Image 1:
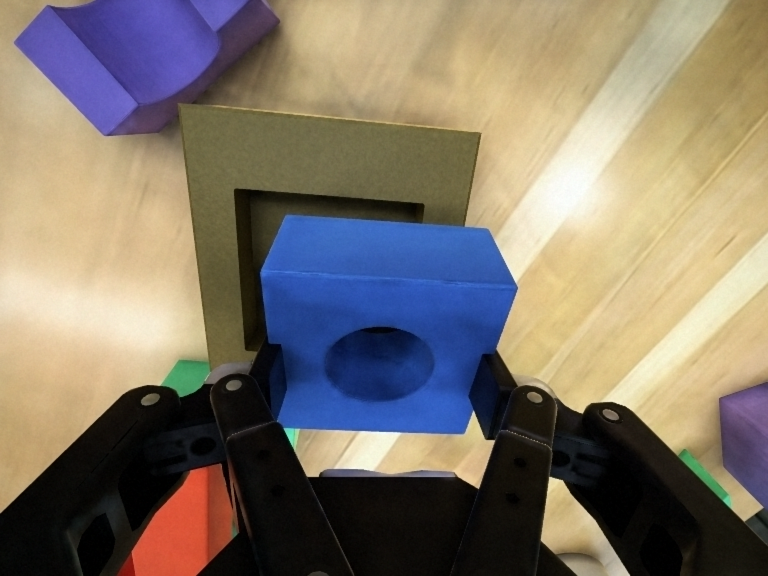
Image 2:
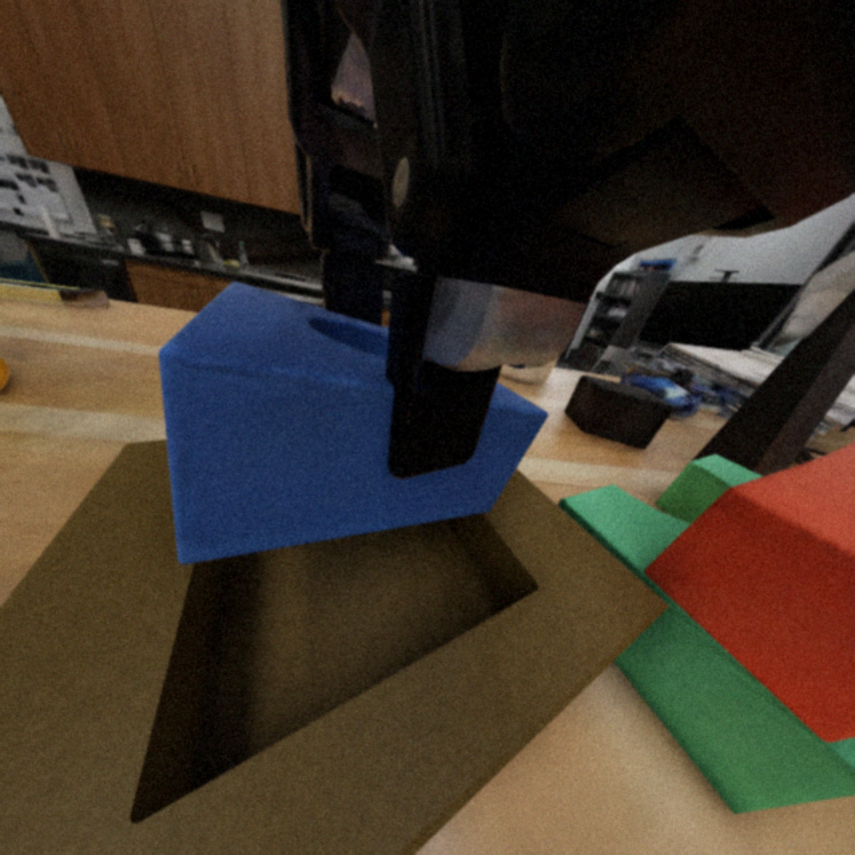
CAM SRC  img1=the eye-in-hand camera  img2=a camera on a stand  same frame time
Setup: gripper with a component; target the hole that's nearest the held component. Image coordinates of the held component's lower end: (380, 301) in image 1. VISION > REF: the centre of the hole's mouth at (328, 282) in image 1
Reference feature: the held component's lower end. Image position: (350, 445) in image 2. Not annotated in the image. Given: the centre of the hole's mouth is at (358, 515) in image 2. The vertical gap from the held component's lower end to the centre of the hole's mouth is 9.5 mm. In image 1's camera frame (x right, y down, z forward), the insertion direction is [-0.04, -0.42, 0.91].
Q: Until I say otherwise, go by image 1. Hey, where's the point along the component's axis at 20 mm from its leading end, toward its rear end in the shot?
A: (381, 333)
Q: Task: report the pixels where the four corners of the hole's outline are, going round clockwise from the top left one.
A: (233, 187), (425, 203), (404, 359), (245, 351)
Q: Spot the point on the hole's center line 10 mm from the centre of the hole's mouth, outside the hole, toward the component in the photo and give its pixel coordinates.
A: (326, 292)
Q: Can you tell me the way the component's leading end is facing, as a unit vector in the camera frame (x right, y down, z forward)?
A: [-0.02, -0.60, 0.80]
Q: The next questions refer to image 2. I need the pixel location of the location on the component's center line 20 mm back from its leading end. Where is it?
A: (364, 394)
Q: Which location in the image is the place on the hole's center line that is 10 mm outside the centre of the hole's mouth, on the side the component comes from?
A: (359, 491)
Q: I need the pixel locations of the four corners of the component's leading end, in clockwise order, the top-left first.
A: (229, 386), (403, 408), (490, 513), (174, 569)
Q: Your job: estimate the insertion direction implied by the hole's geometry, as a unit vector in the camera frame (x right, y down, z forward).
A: [-0.16, 0.85, 0.50]
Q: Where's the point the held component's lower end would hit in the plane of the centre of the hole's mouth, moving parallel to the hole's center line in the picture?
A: (350, 466)
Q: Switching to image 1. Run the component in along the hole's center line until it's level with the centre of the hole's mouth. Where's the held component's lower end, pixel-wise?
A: (379, 291)
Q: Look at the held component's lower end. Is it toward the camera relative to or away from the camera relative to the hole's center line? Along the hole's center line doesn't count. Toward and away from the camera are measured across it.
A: Away
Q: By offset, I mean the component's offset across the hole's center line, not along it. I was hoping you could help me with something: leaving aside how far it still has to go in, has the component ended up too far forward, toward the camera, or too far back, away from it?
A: back
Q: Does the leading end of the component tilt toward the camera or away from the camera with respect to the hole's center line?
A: Toward
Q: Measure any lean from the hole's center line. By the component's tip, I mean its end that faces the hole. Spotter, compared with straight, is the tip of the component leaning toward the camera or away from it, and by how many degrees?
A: Toward the camera, 12°
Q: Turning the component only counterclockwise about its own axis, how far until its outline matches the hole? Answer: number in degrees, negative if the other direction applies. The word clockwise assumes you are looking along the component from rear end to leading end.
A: -1
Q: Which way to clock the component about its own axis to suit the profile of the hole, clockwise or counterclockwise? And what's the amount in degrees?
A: 1 degree clockwise
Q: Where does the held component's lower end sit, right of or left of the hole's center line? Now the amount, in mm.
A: 23 mm right
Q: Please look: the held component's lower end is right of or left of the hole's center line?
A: Right
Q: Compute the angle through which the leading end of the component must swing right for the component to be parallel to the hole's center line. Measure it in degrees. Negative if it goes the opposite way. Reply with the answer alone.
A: 0
